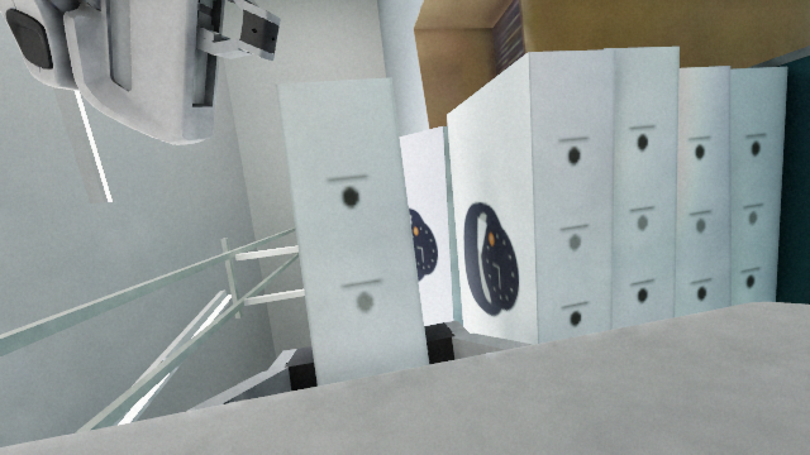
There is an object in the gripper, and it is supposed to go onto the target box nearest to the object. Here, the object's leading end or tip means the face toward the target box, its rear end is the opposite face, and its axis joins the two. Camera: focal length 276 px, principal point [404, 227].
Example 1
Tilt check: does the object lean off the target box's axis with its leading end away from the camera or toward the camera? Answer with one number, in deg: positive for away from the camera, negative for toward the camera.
-1

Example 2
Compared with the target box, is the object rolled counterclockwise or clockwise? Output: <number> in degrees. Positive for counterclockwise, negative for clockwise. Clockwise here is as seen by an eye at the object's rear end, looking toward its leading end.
8

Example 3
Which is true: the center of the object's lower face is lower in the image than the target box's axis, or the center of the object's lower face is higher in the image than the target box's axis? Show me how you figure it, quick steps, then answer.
Leading end at [406, 302], target box at [485, 259]
Gap along the axis ≈ 44.6 mm
Pushed straight on, it lands at [497, 286]
Its miss has a component of 28.8 px down in the image
Scale that way ≈ 2.07 px/mm
Offset = 28.8 / 2.07 = 13.9 mm
So: Lower

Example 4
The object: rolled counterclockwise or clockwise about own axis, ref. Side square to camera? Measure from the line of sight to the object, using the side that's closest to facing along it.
Clockwise

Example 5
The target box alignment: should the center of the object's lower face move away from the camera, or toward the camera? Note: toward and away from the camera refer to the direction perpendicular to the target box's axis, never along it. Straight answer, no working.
Away

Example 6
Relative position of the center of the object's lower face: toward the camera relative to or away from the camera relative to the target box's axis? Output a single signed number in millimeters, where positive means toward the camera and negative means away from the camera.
6.7

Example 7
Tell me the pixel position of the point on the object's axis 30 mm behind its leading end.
[338, 314]

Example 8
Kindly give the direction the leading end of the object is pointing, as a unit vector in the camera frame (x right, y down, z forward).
[0.98, -0.13, 0.14]
